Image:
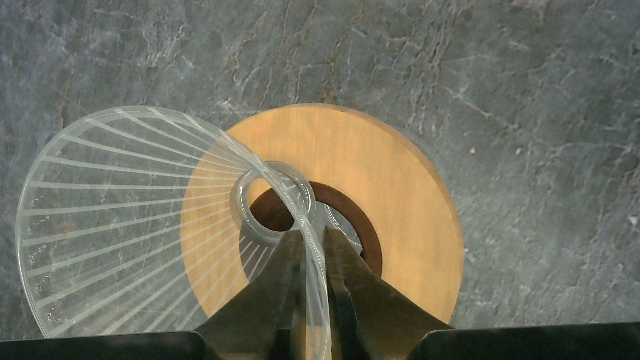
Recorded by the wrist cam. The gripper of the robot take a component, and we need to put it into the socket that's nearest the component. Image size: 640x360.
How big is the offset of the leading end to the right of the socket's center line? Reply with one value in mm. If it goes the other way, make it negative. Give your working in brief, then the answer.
Leading end at (276, 200), socket at (307, 255)
Gap along the axis ≈ 1.3 mm
Pushed straight in, it lands at (278, 200)
Its miss has a component of 28.6 px to the left
Scale that way ≈ 2.32 px/mm
Offset = 28.6 / 2.32 = 12.3 mm
Answer: -12.3
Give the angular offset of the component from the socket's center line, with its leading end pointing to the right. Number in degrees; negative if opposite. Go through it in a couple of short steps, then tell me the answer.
Leading end at (276, 200)
50 mm back along its center line: (213, 247)
If it were straight, that would be at (210, 241)
The difference has a component of 2.4 px to the right
At about 2.82 px/mm, that's 2.4 / 2.82 = 0.9 mm
Its back end leans asin(0.9 / 50) = 1° that way, so its leading end points to the left
Answer: -1
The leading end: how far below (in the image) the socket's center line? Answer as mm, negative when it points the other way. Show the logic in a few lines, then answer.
Leading end at (276, 200), socket at (307, 255)
Gap along the axis ≈ 1.3 mm
Pushed straight in, it lands at (278, 200)
Its miss has a component of 52.1 px toward the top of the picture
Scale that way ≈ 2.37 px/mm
Offset = 52.1 / 2.37 = 22.0 mm
Answer: -22.0
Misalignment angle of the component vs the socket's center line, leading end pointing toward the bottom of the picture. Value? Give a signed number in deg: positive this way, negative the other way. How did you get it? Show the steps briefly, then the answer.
Leading end at (276, 200)
50 mm back along its center line: (213, 247)
If it were straight, that would be at (210, 241)
The difference has a component of 5.8 px toward the bottom of the picture
At about 3.02 px/mm, that's 5.8 / 3.02 = 1.9 mm
Its back end leans asin(1.9 / 50) = 2° that way, so its leading end points toward the top of the picture
Answer: -2
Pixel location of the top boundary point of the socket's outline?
(306, 199)
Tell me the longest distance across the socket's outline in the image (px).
116
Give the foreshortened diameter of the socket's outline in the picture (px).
101
